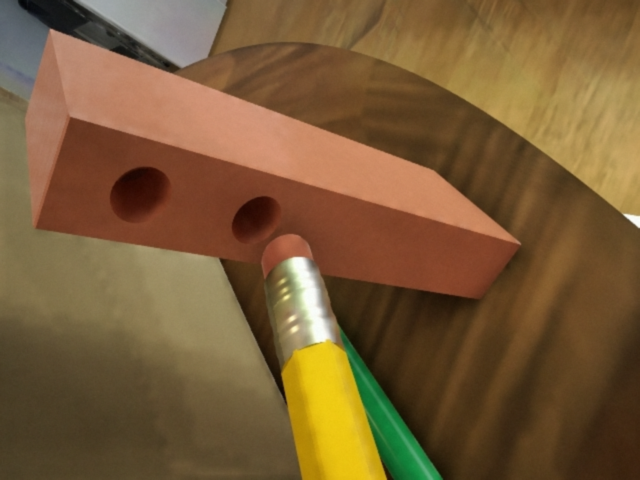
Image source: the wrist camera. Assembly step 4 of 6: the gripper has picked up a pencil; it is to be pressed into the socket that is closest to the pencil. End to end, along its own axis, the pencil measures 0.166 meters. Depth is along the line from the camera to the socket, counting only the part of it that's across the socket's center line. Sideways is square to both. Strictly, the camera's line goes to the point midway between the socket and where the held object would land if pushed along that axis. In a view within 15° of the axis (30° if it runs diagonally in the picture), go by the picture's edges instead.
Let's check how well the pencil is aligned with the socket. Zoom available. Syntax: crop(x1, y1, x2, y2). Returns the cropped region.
crop(130, 130, 450, 450)
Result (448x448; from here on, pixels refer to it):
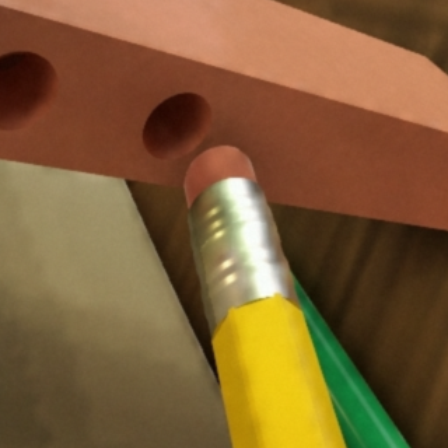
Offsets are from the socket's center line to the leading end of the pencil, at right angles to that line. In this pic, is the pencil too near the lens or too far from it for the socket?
Too near
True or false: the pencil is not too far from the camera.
True
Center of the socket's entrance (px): [177, 127]
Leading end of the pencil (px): [215, 169]
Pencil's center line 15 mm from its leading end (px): [248, 292]
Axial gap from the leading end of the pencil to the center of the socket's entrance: 11.1 mm
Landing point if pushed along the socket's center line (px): [176, 106]
